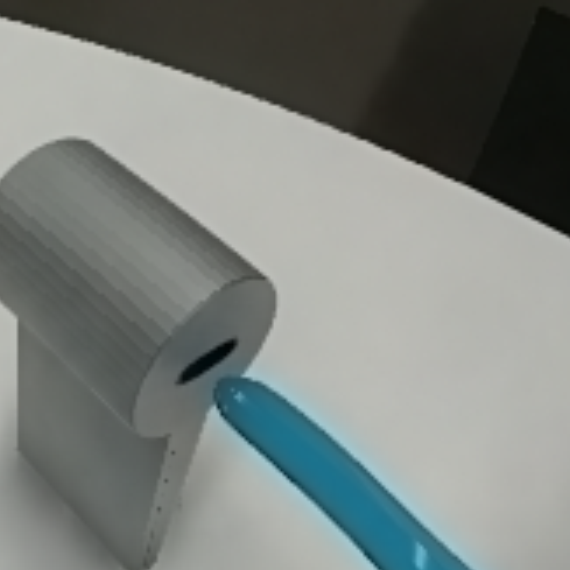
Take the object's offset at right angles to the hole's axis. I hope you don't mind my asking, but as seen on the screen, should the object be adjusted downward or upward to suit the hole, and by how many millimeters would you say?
Upward, 1 mm
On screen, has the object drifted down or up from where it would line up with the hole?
Down
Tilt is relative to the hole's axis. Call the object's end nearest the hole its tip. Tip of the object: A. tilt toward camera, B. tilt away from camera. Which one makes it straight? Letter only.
A
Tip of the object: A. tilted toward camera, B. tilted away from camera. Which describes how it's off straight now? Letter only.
B
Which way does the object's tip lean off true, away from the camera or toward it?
Away
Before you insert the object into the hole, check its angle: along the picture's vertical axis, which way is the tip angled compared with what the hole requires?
Down
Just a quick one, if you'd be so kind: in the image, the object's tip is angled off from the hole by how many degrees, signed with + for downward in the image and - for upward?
+2°
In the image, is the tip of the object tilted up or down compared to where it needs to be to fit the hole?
down
